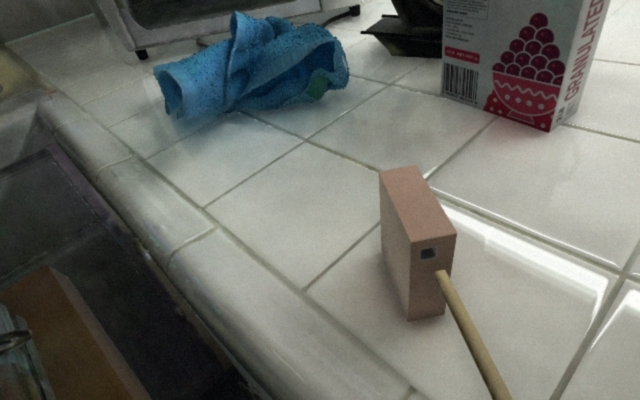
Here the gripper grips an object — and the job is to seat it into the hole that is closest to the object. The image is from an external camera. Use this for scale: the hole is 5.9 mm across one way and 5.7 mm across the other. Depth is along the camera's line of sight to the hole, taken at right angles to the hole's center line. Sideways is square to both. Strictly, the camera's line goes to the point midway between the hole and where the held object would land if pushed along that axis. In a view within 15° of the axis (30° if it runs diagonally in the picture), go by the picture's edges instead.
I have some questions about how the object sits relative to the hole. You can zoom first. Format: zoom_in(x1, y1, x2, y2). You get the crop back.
zoom_in(340, 180, 510, 350)
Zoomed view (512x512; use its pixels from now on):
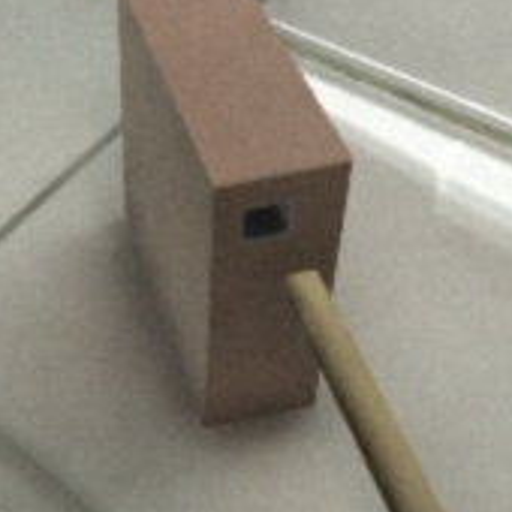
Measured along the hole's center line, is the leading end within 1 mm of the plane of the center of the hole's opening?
No
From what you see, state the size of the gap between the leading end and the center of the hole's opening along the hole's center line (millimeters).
11.9 mm
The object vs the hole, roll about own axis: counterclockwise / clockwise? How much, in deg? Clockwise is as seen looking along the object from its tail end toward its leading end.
Unclear from this view: probably between 5° clockwise and 31° counterclockwise. I'd look again from closer, or from another side.
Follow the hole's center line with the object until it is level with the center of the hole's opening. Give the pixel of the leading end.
(263, 206)
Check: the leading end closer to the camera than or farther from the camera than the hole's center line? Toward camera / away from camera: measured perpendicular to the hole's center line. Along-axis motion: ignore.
Closer
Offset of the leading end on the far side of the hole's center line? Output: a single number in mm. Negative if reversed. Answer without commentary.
-2.9
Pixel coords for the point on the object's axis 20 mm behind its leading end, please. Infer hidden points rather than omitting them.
(377, 436)
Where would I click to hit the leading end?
(300, 281)
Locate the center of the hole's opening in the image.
(266, 221)
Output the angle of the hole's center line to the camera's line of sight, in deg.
53°
